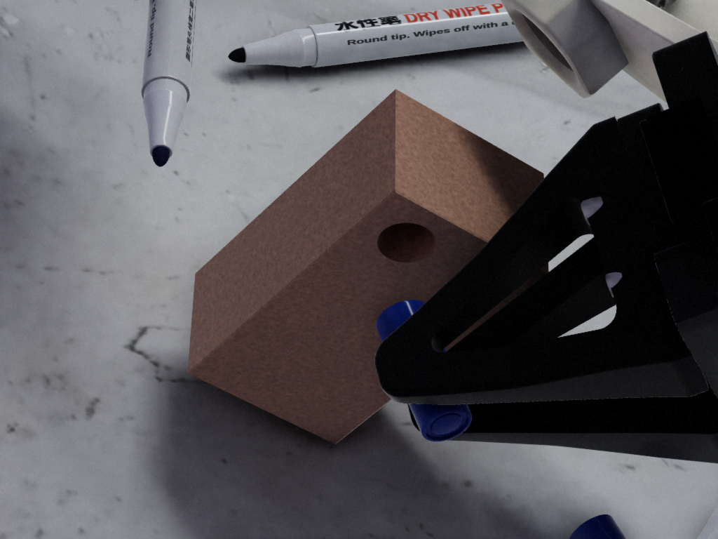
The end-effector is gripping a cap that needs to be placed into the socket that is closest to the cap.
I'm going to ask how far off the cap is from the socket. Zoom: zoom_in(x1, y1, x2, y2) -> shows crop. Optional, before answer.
zoom_in(200, 140, 520, 460)
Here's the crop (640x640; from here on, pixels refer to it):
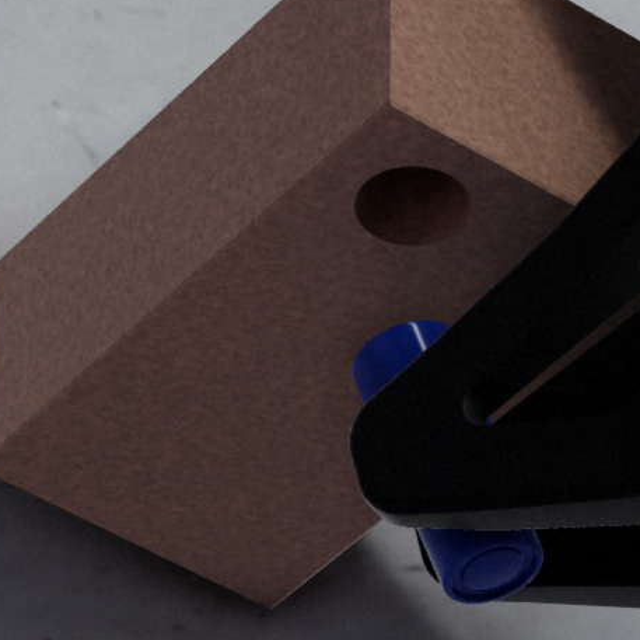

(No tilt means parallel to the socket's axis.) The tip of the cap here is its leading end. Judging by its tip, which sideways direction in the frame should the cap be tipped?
Right

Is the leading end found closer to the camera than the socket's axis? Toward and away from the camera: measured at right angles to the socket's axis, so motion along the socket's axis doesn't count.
No

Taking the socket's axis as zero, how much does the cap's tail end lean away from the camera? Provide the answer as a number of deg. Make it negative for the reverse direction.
4

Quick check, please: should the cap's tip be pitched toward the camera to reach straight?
No
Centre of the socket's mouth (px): (412, 206)
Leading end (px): (404, 356)
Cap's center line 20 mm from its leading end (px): (456, 481)
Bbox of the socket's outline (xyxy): [354, 166, 471, 245]
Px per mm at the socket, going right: 8.0

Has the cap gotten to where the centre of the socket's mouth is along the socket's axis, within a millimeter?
No
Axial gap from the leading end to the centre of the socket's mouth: 15 mm
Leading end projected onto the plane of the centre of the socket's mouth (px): (404, 263)
